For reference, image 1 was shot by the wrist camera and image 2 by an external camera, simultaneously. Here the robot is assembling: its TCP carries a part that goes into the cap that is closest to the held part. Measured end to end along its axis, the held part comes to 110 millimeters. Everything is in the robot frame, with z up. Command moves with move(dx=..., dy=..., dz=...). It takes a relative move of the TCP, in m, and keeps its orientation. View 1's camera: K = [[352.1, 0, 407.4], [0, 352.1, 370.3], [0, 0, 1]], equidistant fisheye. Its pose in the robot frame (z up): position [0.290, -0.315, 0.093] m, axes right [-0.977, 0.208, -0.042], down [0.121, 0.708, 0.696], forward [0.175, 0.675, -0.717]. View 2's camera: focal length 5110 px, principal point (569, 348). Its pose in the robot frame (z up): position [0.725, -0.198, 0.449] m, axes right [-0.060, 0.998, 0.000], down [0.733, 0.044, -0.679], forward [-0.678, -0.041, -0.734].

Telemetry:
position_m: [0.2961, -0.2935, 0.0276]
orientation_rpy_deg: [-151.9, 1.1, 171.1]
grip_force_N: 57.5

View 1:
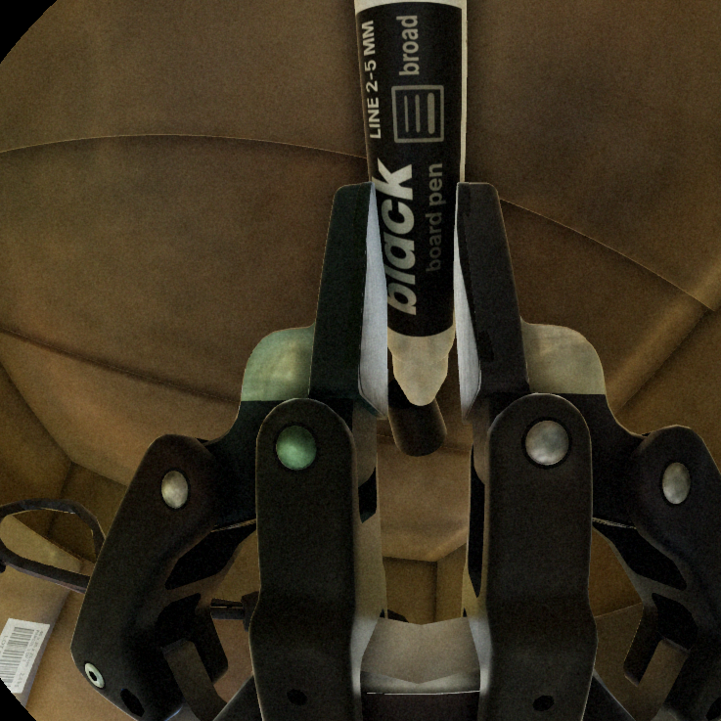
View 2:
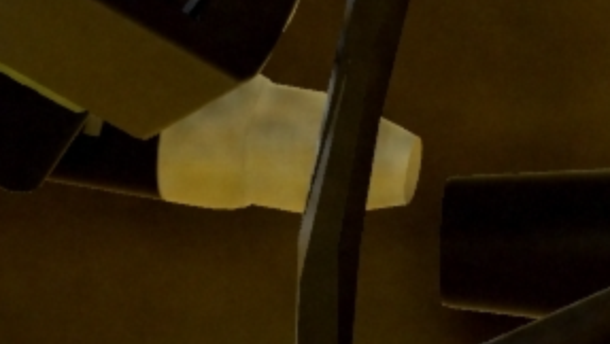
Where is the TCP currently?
[0.2961, -0.2935, 0.0276]
